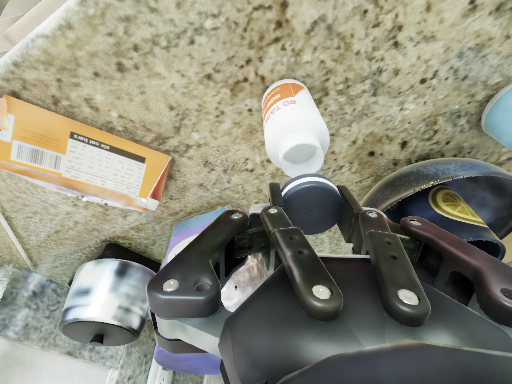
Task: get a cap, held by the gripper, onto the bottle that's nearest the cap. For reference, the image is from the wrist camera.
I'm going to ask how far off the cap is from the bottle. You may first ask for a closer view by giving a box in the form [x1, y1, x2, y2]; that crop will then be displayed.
[240, 110, 380, 250]
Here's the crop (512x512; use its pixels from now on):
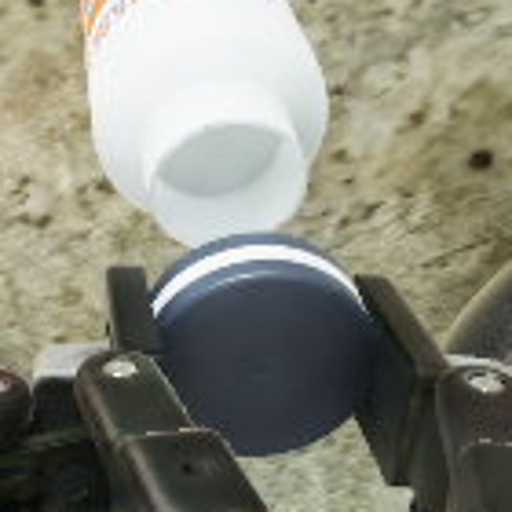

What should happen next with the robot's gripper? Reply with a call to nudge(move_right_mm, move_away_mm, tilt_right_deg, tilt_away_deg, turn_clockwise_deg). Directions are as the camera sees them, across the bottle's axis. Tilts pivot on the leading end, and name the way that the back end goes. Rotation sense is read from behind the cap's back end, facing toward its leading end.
nudge(2.9, -10.2, 0, 10, 0)
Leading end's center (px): (248, 326)
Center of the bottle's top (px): (227, 188)
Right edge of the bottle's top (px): (307, 165)
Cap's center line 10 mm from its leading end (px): (256, 358)
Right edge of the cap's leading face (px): (358, 298)
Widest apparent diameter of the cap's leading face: 222 px
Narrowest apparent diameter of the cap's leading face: 177 px
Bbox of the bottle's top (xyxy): [148, 119, 307, 249]
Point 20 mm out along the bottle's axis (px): (245, 251)
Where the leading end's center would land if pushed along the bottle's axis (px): (223, 230)
